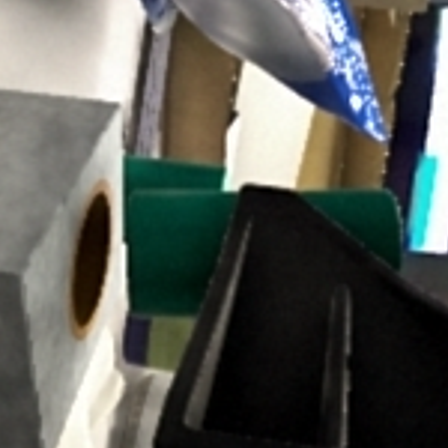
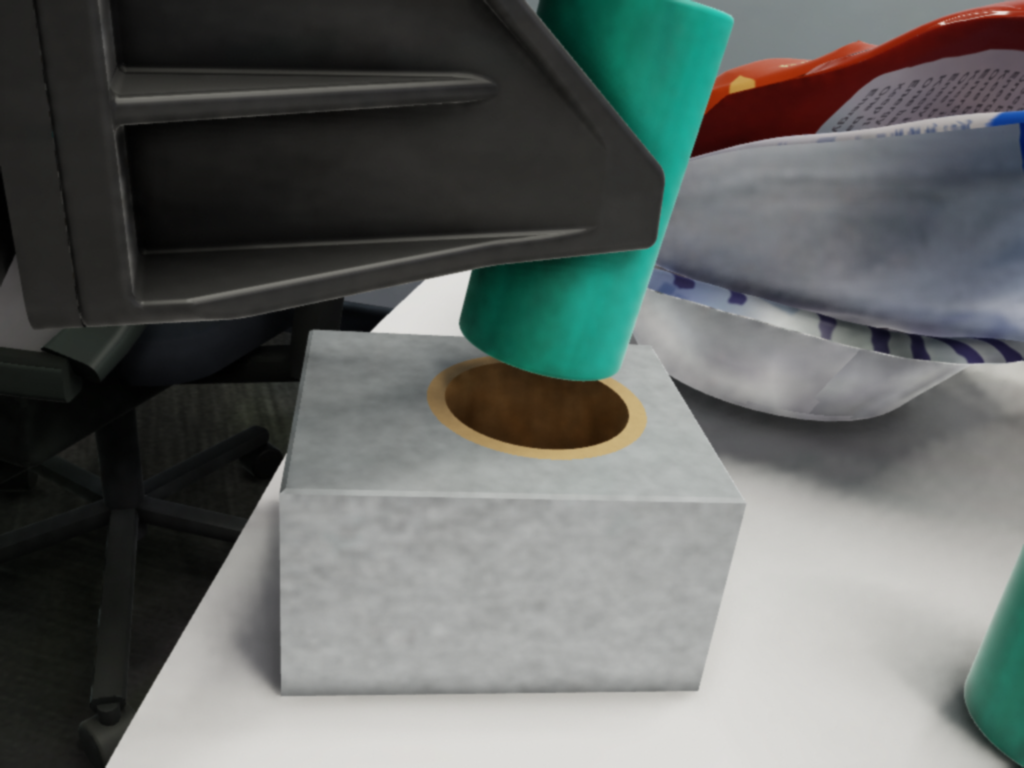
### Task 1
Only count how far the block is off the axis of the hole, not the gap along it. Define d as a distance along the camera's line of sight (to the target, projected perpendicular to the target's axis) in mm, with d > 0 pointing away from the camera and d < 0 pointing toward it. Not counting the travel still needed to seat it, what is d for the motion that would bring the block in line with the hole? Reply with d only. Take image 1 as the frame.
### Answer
2.4
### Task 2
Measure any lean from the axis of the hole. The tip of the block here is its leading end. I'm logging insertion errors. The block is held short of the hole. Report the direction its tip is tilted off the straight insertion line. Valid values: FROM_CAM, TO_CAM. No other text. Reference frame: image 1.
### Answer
TO_CAM
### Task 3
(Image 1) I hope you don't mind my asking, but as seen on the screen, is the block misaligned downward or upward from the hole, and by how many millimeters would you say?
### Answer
Upward, 2.7 mm
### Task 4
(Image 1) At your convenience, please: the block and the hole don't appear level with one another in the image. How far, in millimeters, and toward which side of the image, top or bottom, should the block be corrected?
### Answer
Toward the bottom, 2.7 mm
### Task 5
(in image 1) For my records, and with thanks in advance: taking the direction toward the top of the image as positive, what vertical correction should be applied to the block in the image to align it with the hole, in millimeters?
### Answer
-2.7 mm
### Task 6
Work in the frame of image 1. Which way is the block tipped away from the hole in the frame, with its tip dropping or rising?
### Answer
dropping
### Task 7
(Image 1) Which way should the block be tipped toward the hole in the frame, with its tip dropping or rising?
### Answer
rising
